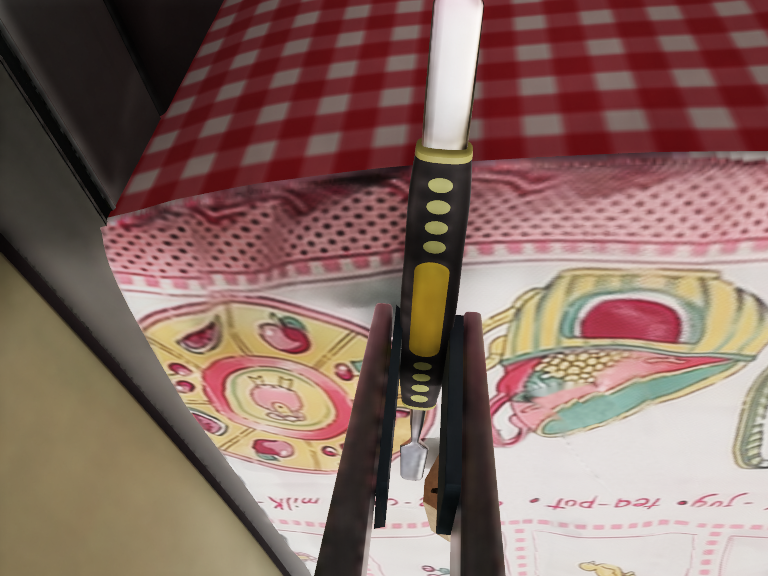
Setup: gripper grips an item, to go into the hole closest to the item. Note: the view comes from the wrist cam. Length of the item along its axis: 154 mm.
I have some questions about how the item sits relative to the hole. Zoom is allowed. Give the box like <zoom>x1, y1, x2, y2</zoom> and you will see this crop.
<zoom>350, 400, 500, 550</zoom>
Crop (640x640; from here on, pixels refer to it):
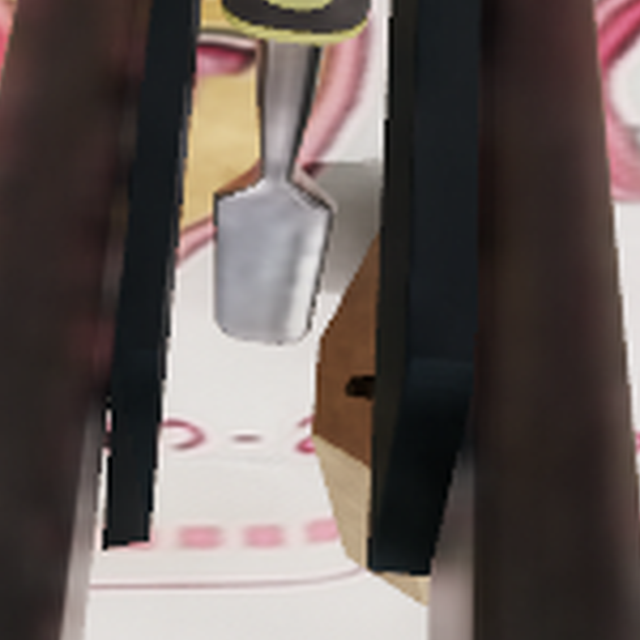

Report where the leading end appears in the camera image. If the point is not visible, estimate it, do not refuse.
(260, 342)

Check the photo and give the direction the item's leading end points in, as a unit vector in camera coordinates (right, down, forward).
[-0.02, 0.68, 0.73]

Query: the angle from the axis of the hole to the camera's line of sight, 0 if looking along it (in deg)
27°

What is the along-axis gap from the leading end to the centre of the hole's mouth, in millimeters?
11.6 mm

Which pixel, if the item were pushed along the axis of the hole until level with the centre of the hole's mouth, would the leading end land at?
(281, 412)

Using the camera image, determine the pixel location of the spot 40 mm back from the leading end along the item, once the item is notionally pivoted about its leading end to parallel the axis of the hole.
(172, 48)

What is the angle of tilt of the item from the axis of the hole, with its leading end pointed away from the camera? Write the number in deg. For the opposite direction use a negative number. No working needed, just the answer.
3

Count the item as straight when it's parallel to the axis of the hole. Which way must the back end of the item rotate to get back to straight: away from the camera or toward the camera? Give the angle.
Away from the camera, 3°
